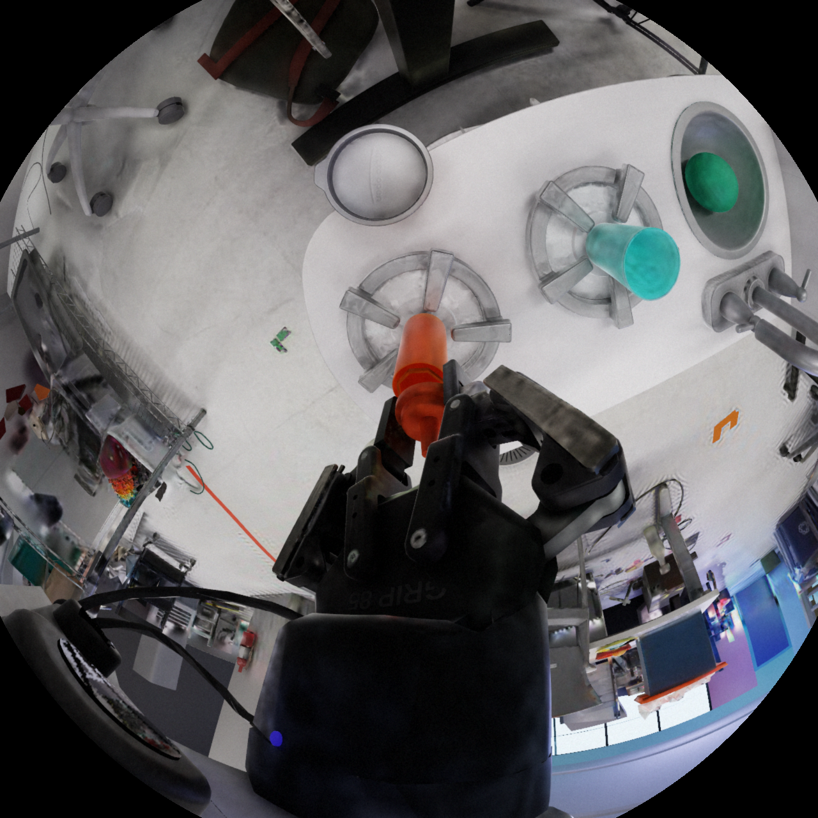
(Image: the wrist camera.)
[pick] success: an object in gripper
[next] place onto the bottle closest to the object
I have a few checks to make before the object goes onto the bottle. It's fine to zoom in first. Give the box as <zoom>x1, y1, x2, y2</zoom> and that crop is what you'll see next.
<zoom>370, 320, 520, 470</zoom>
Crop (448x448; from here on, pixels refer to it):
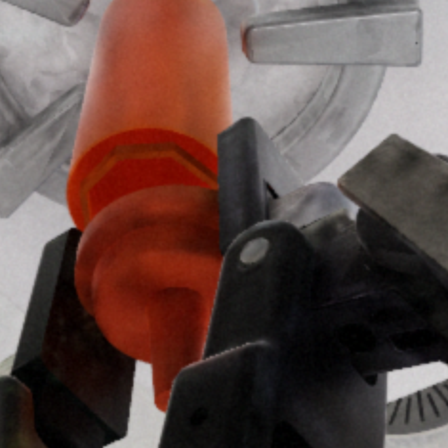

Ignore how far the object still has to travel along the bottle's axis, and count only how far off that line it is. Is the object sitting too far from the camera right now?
No

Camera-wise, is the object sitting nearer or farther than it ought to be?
nearer

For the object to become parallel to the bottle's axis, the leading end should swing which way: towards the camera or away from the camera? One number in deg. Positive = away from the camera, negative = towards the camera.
4

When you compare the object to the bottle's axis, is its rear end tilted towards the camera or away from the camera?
Away

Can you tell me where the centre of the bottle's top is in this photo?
(150, 211)

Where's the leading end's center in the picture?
(178, 264)

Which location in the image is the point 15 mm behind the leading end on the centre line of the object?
(177, 324)

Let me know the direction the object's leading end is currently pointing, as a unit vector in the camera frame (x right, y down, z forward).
[0.06, -0.65, 0.76]

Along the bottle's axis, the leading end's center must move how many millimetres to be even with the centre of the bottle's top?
27.0 mm

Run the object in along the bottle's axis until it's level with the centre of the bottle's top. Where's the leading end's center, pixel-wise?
(179, 181)

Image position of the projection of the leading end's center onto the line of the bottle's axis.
(145, 296)
